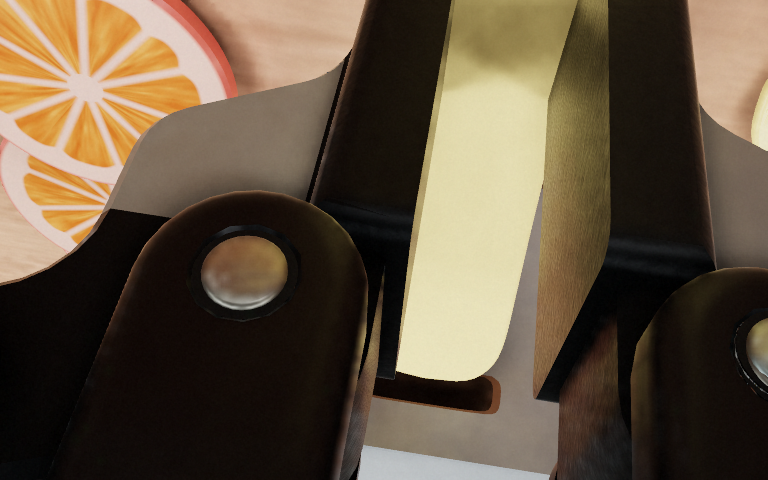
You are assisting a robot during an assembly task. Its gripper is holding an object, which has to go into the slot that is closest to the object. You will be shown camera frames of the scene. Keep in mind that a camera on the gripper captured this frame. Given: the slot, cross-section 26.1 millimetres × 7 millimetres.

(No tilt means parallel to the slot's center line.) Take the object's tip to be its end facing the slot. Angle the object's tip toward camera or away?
away
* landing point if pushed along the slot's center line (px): [423, 385]
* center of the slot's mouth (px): [423, 385]
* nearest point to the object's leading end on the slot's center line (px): [426, 371]
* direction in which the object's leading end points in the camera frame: [-0.03, 0.58, 0.82]
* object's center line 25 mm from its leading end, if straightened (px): [440, 311]
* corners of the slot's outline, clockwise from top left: [357, 357], [493, 378], [491, 414], [351, 392]
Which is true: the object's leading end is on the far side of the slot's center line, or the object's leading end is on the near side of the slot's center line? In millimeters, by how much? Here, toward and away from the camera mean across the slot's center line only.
0 mm
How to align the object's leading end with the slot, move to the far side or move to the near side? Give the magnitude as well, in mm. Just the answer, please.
0 mm
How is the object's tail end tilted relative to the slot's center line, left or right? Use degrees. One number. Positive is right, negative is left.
-1
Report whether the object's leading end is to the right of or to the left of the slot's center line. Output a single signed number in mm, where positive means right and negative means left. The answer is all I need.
0
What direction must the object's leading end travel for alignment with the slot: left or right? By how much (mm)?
0 mm
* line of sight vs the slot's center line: 21°
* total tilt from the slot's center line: 4°
